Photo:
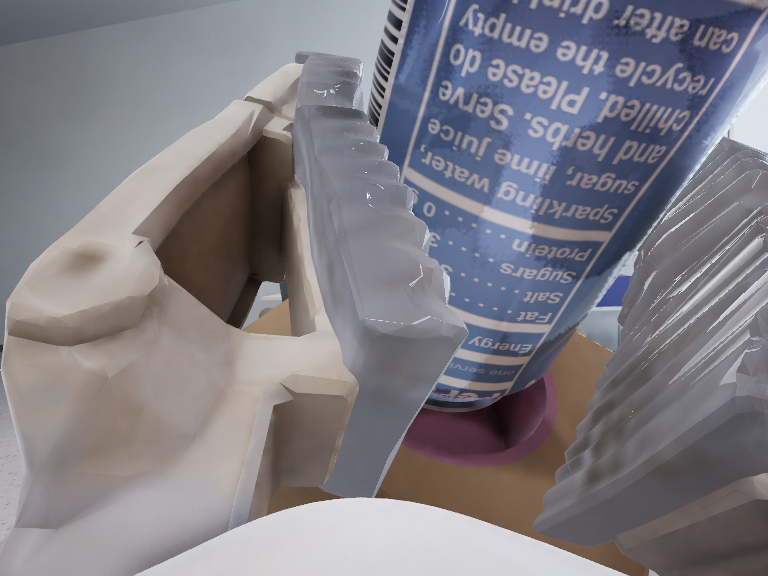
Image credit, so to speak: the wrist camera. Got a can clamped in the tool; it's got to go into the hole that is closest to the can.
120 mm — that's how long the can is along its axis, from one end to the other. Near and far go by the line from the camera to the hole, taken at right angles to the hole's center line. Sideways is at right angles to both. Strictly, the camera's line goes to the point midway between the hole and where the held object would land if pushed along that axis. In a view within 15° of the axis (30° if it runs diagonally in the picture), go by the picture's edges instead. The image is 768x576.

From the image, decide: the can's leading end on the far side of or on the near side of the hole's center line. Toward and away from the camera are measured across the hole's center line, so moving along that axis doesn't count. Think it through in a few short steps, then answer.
Leading end at (430,336), hole at (447,359)
Gap along the axis ≈ 13.5 mm
Pushed straight in, it lands at (419,364)
Its miss has a component of 16.8 px to the near side
Scale that way ≈ 2.16 px/mm
Offset = 16.8 / 2.16 = 7.8 mm
So: Near side
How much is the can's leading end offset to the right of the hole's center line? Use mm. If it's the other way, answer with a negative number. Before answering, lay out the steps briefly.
Leading end at (430,336), hole at (447,359)
Gap along the axis ≈ 13.5 mm
Pushed straight in, it lands at (419,364)
Its miss has a component of 24.3 px left
Scale that way ≈ 3.07 px/mm
Offset = 24.3 / 3.07 = 7.9 mm
So: -7.9
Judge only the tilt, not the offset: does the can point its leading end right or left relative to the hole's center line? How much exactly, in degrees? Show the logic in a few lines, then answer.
Leading end at (430,336)
50 mm back along its center line: (492,191)
If it were straight, that would be at (490,191)
The difference has a component of 2.7 px right
At about 4.29 px/mm, that's 2.7 / 4.29 = 0.6 mm
Its tail end leans asin(0.6 / 50) = 1° that way, so its leading end points left
So: 1 degree left
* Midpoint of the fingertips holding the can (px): (510,127)
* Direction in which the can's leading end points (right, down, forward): [-0.23, 0.75, 0.62]
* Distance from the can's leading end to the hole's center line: 11.1 mm
